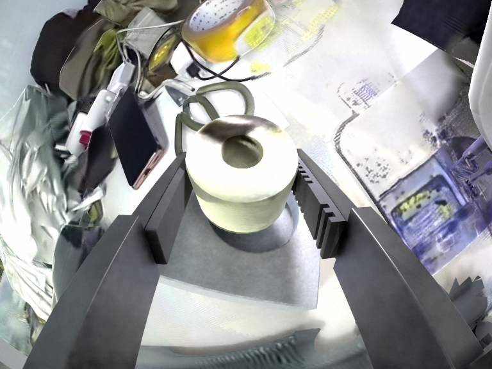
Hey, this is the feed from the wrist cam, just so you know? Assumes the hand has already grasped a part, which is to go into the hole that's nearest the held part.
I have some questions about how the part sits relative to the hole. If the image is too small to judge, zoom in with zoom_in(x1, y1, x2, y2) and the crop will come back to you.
zoom_in(130, 110, 310, 290)
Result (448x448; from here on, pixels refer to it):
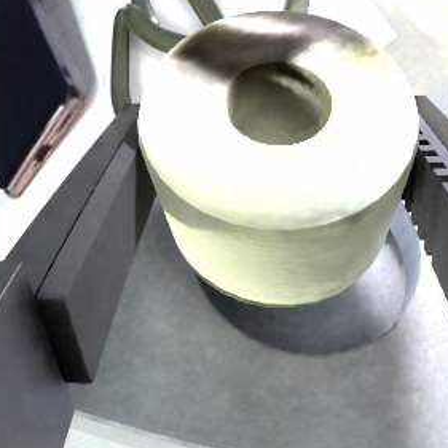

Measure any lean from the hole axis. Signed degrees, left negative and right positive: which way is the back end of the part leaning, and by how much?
-5°

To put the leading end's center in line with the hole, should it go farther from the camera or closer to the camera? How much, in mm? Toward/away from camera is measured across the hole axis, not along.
Closer, 3 mm

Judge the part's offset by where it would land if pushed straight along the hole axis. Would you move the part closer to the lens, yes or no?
Yes

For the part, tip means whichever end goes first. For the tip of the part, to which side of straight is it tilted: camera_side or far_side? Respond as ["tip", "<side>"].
["tip", "far_side"]

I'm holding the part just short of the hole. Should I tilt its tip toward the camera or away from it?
Toward the camera.
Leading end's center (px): (280, 203)
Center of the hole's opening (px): (308, 241)
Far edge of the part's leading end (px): (300, 118)
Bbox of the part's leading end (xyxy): [171, 116, 388, 309]
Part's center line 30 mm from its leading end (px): (279, 100)
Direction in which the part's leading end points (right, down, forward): [-0.01, 0.53, 0.85]
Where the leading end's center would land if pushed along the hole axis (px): (277, 219)
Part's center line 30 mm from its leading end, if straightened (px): (299, 92)
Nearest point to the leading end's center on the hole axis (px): (312, 226)
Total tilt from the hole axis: 7 deg
